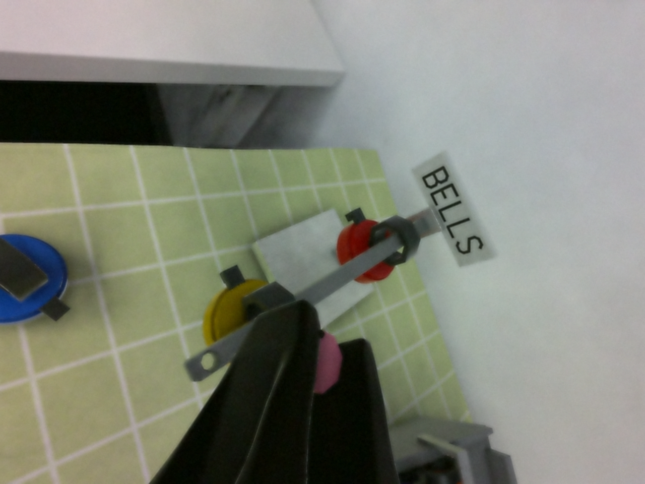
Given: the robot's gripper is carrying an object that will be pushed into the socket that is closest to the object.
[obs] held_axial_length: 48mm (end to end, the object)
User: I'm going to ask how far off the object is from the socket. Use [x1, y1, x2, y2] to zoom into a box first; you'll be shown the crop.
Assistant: [160, 310, 260, 410]
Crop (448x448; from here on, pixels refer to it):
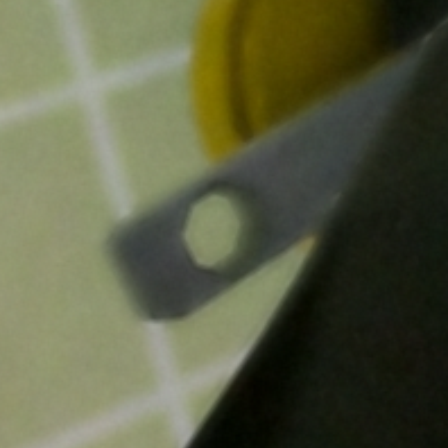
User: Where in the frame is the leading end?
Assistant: (321, 220)
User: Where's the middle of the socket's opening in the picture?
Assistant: (225, 229)
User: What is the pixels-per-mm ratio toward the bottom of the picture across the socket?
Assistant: 12.5
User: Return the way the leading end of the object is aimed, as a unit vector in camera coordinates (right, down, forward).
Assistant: [-0.67, 0.24, 0.70]
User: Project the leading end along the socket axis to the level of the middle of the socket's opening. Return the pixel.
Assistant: (267, 222)
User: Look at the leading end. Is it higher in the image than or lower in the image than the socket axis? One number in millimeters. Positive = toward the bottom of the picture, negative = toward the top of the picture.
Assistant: 0
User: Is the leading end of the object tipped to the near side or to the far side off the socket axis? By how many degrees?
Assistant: Unclear from this view: somewhere between 16° to the near side and 13° to the far side. A closer look or another angle would help.
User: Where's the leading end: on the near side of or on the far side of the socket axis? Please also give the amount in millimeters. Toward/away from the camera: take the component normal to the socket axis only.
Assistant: 4 mm to the far side
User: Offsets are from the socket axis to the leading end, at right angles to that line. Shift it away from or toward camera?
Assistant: Toward
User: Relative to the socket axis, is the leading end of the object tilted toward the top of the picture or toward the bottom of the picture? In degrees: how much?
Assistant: Can't tell exactly from this view: somewhere between 22° up and 6° down. A closer look or another angle would help.
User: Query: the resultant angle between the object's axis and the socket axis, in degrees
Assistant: 7
